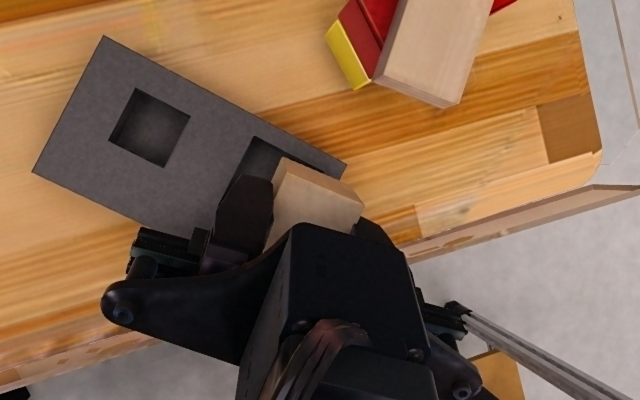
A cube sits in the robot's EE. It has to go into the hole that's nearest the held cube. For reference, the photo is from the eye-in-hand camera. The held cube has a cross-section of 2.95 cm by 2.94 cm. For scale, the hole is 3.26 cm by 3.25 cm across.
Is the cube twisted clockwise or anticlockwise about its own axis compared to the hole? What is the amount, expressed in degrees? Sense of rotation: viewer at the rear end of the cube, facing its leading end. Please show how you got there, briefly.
Across its leading end, its midline runs from (266,190) to (335,218)
Matched to the hole, that would run from (268,188) to (334,221)
So it's rolled about 4° anticlockwise
=> anticlockwise, 4°
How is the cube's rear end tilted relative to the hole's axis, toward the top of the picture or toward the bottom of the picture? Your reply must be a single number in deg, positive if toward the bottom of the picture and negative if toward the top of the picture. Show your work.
Leading end at (301,204)
20 mm back along its center line: (306,219)
If it were straight, that would be at (309,208)
The difference has a component of 11.5 px toward the bottom of the picture
At about 2.81 px/mm, that's 11.5 / 2.81 = 4.1 mm
Its rear end leans asin(4.1 / 20) = 12° that way, so its leading end points toward the top of the picture
=> 12
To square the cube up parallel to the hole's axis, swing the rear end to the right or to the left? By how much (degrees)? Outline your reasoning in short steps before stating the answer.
Leading end at (301,204)
20 mm back along its center line: (306,219)
If it were straight, that would be at (309,208)
The difference has a component of 3.5 px to the left
At about 2.78 px/mm, that's 3.5 / 2.78 = 1.3 mm
Its rear end leans asin(1.3 / 20) = 4° that way, so its leading end points to the right
=> right, 4°
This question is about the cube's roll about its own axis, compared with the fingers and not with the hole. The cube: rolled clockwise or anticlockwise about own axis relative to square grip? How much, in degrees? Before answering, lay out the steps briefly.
Across its leading end, its midline runs from (266,190) to (335,218)
Square in the fingers, that would run from (265,194) to (336,215)
So it's rolled about 6° clockwise
=> clockwise, 6°
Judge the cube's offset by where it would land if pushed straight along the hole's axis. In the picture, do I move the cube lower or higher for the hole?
Move it higher in the picture.
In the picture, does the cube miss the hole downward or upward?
It misses downward in the picture.
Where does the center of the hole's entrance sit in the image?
(271,190)
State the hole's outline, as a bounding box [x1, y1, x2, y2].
[216, 135, 325, 243]
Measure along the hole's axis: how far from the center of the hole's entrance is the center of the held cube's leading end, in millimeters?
Can't tell exactly from nearly end-on: about 0 to 16 mm. A side view would help.
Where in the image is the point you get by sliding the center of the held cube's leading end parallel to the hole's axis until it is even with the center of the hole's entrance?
(298,203)
